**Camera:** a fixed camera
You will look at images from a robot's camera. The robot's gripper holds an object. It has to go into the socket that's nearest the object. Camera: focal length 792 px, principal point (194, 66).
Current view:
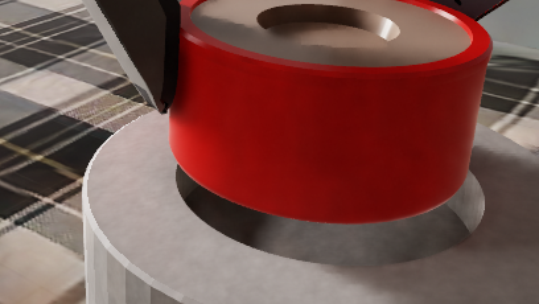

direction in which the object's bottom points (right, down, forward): [-0.04, 0.94, 0.34]
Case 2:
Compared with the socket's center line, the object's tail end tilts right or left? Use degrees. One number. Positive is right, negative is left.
1
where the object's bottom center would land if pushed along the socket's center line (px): (312, 166)
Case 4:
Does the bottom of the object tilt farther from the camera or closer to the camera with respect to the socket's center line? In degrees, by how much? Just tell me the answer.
closer, 1 deg
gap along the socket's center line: 3.2 mm
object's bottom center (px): (313, 151)
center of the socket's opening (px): (326, 176)
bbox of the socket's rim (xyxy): [175, 114, 483, 266]
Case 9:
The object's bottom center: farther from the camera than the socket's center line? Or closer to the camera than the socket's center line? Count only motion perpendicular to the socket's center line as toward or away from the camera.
farther
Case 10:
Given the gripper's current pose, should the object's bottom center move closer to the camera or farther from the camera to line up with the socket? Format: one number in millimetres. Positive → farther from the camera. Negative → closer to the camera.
-3.1
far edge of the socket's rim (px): (329, 115)
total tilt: 2 deg
